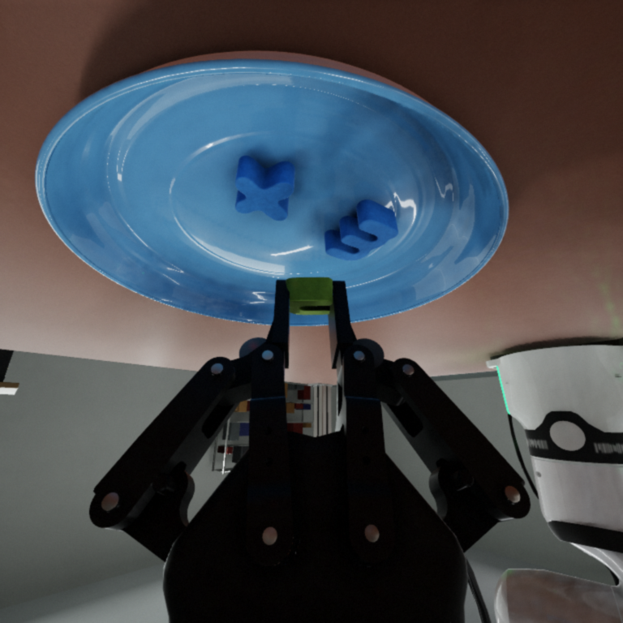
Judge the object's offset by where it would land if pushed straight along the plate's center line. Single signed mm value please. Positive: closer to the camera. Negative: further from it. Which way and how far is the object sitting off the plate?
3
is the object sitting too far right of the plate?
yes
